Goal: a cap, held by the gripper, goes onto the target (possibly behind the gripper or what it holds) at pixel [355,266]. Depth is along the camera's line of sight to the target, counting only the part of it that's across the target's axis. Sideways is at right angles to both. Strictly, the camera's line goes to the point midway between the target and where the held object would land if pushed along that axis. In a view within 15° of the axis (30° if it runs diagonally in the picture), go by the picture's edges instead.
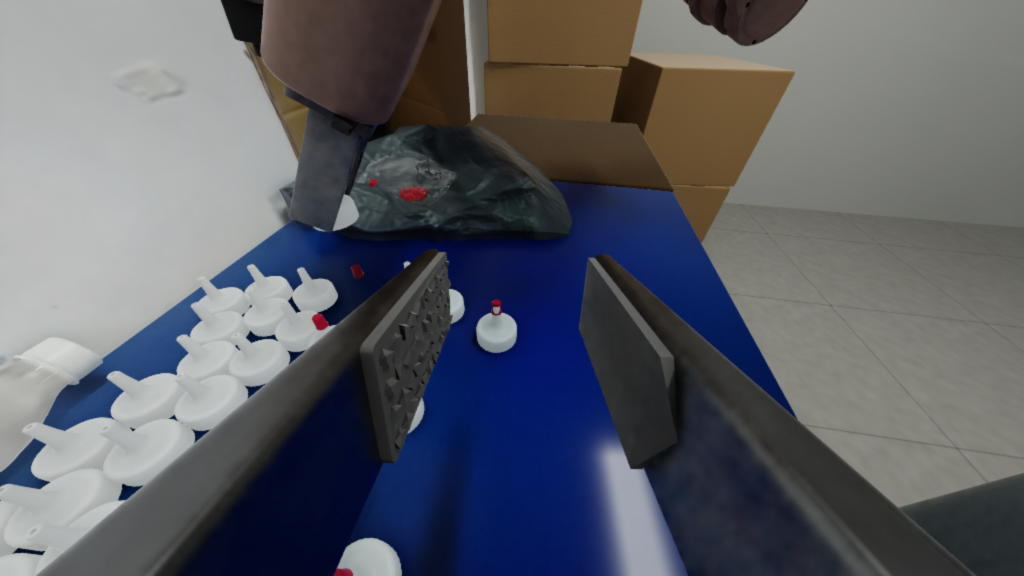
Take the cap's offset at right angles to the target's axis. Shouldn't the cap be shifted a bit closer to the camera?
Yes
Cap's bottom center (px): x=336, y=219
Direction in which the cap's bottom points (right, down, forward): [0.00, 0.71, 0.70]
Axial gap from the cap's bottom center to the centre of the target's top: 41.6 mm
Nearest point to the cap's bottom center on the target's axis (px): x=337, y=223
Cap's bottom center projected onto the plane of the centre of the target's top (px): x=354, y=262
